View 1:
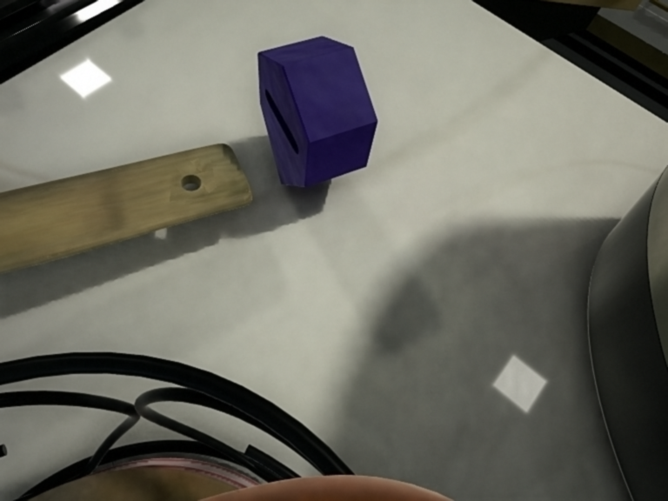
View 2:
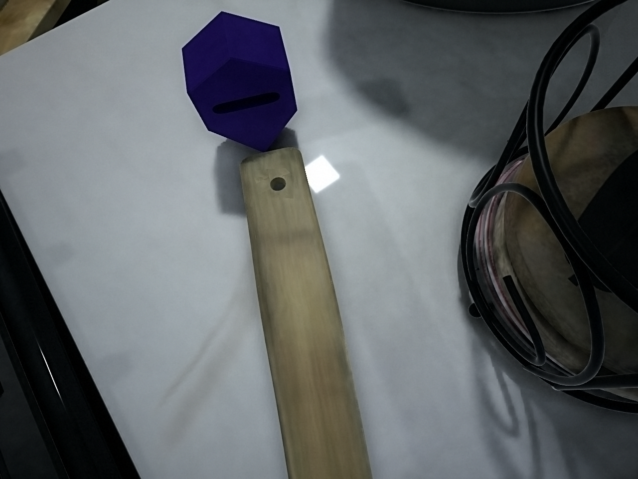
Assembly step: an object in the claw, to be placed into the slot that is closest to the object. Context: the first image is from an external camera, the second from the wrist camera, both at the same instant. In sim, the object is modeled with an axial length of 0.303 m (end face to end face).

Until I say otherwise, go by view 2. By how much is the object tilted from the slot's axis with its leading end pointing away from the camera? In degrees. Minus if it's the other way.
+7

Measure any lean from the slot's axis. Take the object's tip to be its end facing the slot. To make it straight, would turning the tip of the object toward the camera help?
Yes

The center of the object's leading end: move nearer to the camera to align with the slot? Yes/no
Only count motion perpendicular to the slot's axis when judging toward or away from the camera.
Yes

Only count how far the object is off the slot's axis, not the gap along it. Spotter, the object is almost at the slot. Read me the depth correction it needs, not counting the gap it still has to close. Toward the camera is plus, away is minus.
+13.9 mm
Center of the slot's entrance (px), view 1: (281, 121)
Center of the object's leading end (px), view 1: (240, 171)
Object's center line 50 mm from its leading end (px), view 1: (83, 210)
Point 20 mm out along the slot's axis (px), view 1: (222, 138)
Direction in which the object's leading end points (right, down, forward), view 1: [0.88, -0.29, 0.38]
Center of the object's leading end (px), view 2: (269, 154)
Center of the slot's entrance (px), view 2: (246, 103)
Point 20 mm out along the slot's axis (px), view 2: (254, 144)
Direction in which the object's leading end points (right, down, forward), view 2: [-0.21, -0.86, 0.46]
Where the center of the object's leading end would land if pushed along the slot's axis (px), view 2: (263, 123)
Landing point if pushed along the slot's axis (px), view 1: (285, 157)

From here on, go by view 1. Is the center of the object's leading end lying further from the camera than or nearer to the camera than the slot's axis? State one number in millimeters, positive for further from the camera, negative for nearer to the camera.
+9.0

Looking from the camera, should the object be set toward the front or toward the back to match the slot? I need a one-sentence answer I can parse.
It should be set toward the front.
